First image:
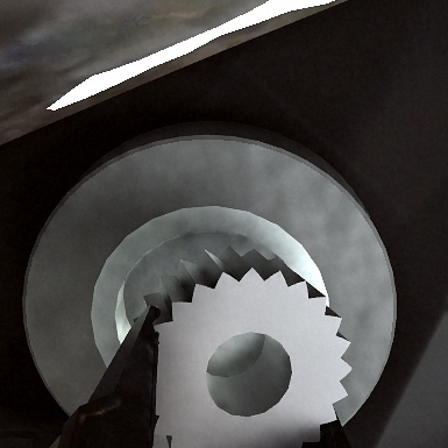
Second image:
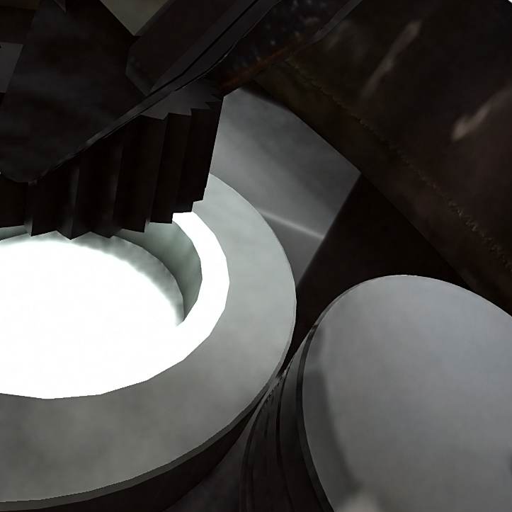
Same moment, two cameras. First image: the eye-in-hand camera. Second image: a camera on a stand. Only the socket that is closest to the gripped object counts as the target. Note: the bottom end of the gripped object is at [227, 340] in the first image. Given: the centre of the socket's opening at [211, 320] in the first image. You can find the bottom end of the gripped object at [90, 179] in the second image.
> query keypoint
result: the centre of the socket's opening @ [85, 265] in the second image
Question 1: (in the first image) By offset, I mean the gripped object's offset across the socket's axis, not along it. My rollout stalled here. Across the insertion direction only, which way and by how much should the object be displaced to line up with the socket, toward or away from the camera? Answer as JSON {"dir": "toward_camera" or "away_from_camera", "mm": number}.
{"dir": "away_from_camera", "mm": 4.0}
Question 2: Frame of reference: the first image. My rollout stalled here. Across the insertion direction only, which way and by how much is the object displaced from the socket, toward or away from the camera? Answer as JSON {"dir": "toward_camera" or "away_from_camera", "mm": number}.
{"dir": "toward_camera", "mm": 4.0}
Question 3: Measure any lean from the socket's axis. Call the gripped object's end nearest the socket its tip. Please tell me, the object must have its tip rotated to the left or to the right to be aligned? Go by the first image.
To the right.
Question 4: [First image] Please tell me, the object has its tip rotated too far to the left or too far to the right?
Too far to the left.
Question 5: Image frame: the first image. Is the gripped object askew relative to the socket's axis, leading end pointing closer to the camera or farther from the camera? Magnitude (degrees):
9° farther
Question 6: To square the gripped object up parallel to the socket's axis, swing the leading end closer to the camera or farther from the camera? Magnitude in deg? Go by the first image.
9° closer
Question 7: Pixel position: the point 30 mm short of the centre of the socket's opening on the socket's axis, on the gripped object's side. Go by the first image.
[205, 387]
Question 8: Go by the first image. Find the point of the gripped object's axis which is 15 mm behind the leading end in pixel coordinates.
[242, 364]
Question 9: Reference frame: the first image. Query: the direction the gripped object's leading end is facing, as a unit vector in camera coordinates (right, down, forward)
[-0.24, -0.18, 0.95]
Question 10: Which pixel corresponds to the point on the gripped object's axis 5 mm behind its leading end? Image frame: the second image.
[93, 155]
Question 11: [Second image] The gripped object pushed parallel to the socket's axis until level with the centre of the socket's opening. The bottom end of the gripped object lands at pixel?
[66, 247]
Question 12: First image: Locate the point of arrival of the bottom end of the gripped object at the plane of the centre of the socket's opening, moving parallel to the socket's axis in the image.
[228, 305]
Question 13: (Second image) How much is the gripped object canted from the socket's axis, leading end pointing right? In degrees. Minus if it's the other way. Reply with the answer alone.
9
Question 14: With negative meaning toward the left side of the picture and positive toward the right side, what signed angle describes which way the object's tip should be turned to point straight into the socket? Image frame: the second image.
-9°
